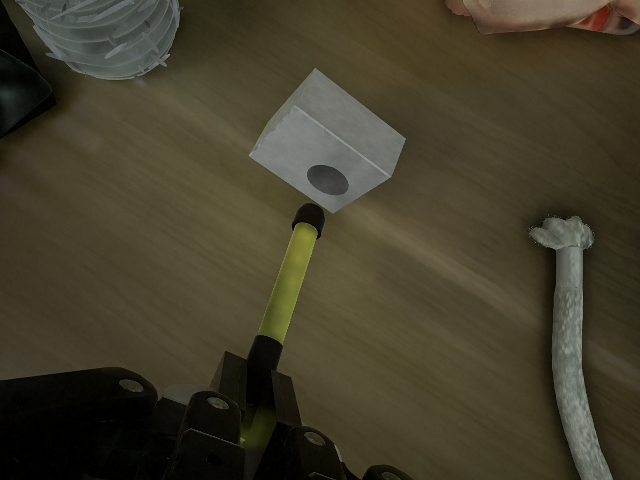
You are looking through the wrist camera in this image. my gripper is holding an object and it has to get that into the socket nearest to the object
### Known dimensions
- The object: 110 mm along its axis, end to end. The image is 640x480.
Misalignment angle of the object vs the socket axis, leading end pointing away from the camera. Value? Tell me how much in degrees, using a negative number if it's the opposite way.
4

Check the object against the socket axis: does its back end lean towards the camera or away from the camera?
Towards

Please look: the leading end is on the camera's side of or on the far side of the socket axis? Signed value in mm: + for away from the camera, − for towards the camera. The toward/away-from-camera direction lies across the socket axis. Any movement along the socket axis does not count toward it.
-3.3

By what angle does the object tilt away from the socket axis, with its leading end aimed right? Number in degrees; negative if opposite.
0

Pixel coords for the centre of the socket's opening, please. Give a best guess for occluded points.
(327, 180)

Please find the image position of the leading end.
(312, 212)

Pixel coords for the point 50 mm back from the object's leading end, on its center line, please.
(261, 326)

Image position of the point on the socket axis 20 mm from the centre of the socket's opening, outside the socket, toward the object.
(309, 219)

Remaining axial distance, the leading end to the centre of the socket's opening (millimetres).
18.4 mm

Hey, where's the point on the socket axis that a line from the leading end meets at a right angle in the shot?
(311, 216)

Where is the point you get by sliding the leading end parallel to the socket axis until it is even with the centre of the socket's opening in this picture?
(329, 175)
